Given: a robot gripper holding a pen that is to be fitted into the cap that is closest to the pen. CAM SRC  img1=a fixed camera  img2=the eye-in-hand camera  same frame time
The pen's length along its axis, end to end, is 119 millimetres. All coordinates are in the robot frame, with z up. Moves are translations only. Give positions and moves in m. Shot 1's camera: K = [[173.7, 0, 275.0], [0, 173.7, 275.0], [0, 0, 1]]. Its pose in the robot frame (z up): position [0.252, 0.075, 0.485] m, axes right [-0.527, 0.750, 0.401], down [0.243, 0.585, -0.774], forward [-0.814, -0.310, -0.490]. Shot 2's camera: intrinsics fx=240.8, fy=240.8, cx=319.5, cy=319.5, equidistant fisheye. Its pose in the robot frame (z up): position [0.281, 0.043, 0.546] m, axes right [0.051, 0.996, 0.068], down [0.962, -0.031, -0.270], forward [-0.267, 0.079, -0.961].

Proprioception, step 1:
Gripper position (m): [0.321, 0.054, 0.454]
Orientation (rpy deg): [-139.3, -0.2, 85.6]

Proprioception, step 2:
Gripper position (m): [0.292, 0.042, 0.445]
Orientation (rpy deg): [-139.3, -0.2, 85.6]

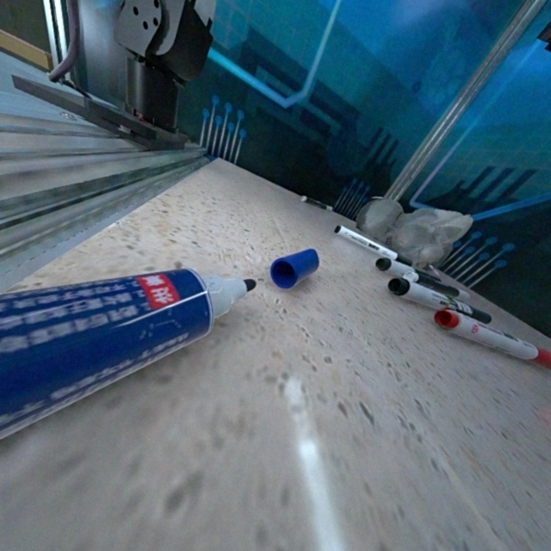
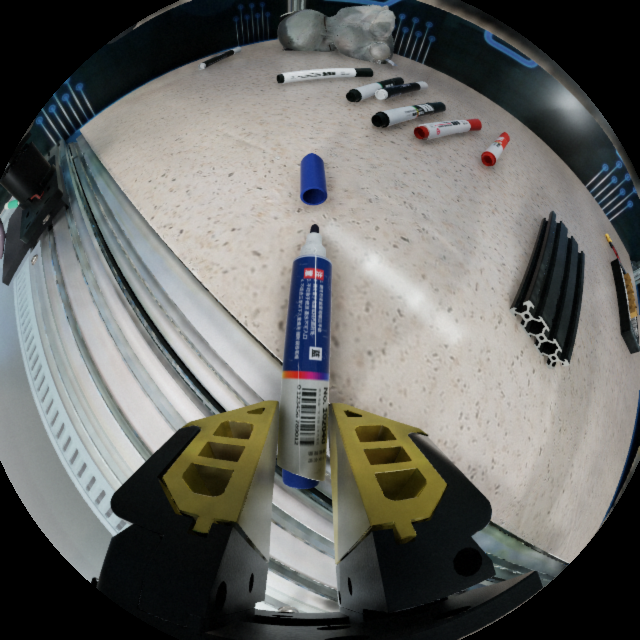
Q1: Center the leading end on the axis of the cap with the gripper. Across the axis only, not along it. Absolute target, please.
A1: [0.292, 0.042, 0.443]
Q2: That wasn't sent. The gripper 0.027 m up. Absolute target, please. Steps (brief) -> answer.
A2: Now at [0.292, 0.042, 0.445]
Move by [0.000, 0.000, 0.027]
x: 0.292 + 0.000 = 0.292
y: 0.042 + 0.000 = 0.042
z: 0.445 + 0.027 = 0.472
=> [0.292, 0.042, 0.472]
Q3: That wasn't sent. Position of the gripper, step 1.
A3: [0.321, 0.054, 0.454]
